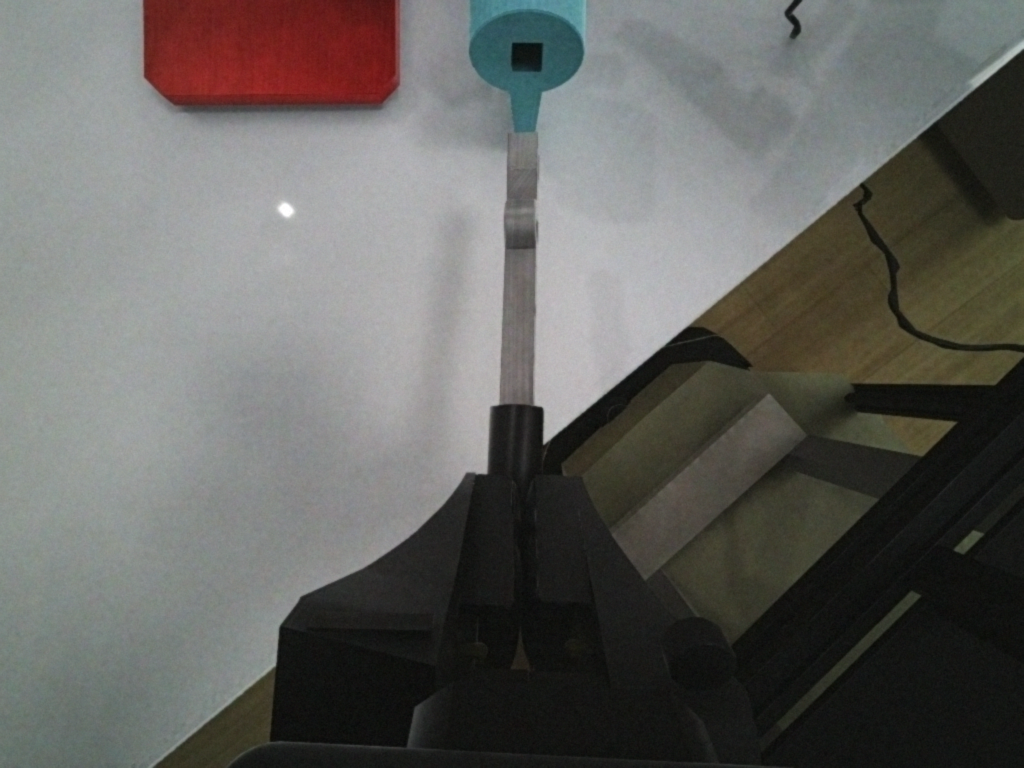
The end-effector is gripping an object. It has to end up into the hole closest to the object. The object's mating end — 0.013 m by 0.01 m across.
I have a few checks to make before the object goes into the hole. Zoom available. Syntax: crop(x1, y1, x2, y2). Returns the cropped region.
crop(370, 40, 660, 330)
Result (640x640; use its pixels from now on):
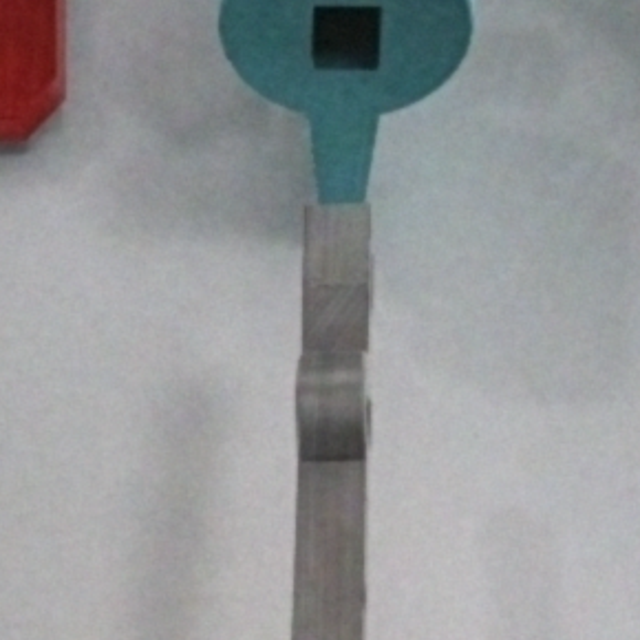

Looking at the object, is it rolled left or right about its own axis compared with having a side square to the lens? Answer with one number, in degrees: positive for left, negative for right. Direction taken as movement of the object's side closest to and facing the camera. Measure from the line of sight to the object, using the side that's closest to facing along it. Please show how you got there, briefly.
Across its leading end, its midline runs from [309, 234] to [372, 231]
Square to the camera, that would run from [309, 232] to [372, 233]
So it's rolled about 6° left
Final answer: 6

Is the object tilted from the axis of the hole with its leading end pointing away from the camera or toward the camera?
Away

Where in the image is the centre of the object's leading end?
[341, 232]

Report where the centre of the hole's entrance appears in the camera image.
[345, 39]

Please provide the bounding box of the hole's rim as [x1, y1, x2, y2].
[310, 6, 382, 69]

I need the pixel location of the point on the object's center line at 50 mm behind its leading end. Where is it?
[333, 525]

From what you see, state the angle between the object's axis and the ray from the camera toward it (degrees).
50°

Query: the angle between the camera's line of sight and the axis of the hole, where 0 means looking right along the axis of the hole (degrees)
55°

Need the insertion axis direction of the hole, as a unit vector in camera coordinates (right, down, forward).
[0.02, -1.00, -0.01]

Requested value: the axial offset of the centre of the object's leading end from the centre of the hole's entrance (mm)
31.0 mm

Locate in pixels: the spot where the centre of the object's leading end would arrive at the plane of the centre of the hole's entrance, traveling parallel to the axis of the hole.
[344, 36]

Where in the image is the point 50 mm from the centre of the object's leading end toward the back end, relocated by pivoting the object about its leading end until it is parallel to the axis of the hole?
[336, 548]
